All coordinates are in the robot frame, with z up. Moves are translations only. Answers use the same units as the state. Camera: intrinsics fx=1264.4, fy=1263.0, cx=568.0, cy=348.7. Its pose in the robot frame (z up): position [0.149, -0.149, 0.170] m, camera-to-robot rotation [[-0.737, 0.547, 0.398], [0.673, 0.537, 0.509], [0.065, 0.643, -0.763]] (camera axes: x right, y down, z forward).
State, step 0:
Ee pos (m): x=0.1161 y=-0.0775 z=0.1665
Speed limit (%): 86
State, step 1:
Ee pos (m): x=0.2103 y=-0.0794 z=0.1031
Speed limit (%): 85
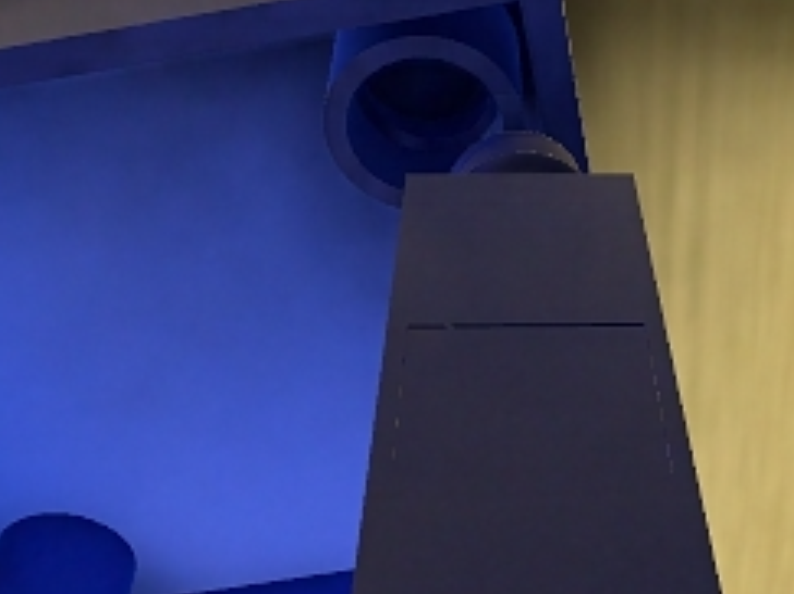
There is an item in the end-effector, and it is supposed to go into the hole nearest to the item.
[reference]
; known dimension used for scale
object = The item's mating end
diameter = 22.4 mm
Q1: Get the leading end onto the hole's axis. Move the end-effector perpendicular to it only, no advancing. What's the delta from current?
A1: x=0.0080 y=-0.0121 z=0.0000
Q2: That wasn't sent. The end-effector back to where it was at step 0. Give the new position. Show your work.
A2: Now at x=0.2103 y=-0.0794 z=0.1031
Move by x=-0.0942 y=0.0019 z=0.0634
x: 0.2103 - 0.0942 = 0.1161
y: -0.0794 + 0.0019 = -0.0775
z: 0.1031 + 0.0634 = 0.1665
Answer: x=0.1161 y=-0.0775 z=0.1665
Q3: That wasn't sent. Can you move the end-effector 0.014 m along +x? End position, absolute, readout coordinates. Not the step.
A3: x=0.2243 y=-0.0794 z=0.1031
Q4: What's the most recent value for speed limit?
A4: 85%
